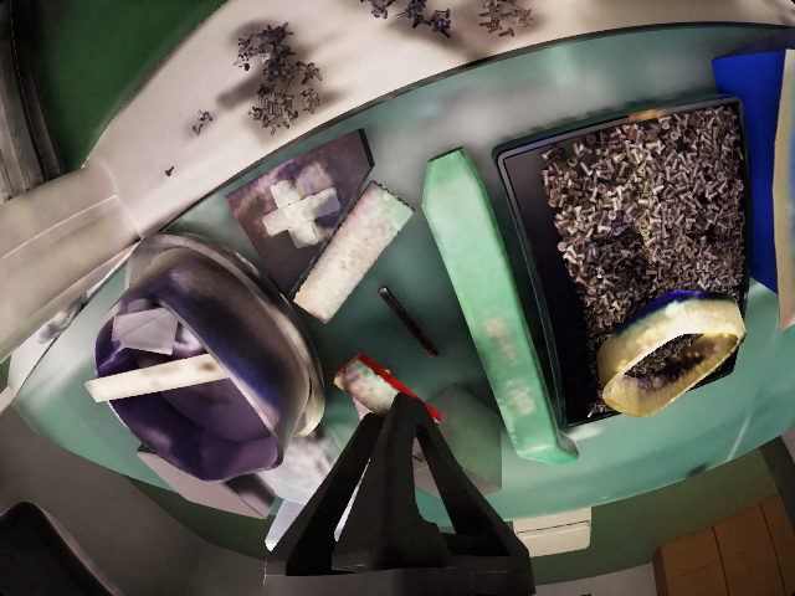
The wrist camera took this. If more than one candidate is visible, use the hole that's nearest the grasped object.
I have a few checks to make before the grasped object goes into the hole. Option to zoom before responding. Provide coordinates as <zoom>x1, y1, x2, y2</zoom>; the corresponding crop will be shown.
<zoom>280, 320, 490, 530</zoom>
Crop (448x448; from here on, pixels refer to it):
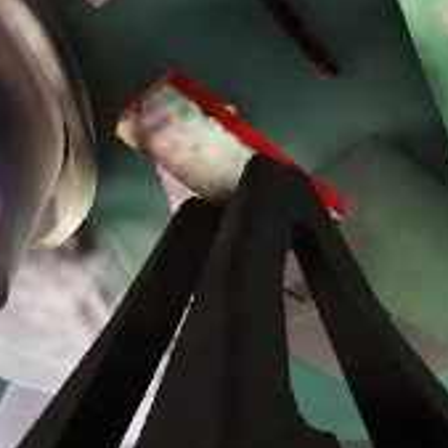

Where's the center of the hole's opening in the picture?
[310, 287]

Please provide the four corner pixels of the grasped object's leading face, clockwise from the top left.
[285, 237], [346, 201], [345, 222], [281, 257]

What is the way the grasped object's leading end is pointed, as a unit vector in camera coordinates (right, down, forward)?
[0.73, 0.65, 0.21]

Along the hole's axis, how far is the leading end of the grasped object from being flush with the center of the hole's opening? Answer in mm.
10.6 mm

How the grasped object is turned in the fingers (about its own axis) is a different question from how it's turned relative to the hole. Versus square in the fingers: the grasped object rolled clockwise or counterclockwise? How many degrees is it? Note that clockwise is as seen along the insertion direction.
0°

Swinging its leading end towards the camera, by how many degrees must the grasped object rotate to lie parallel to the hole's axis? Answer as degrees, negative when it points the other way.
1

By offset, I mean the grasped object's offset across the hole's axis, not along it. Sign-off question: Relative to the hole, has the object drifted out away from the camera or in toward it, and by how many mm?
In toward the camera, 5.2 mm

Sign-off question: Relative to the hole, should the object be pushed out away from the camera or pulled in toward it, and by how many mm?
Out away from the camera, 5.2 mm

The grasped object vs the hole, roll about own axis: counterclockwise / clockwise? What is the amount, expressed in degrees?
counterclockwise, 3°

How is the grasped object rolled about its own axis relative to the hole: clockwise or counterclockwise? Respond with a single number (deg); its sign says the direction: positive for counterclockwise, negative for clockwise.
3

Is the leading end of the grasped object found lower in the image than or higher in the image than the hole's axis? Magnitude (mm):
higher, 11.1 mm

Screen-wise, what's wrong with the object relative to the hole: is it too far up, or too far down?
It's too far up on the screen.

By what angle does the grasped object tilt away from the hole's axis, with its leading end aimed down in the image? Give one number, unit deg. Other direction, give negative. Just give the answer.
2

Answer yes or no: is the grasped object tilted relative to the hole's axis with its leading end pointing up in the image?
no
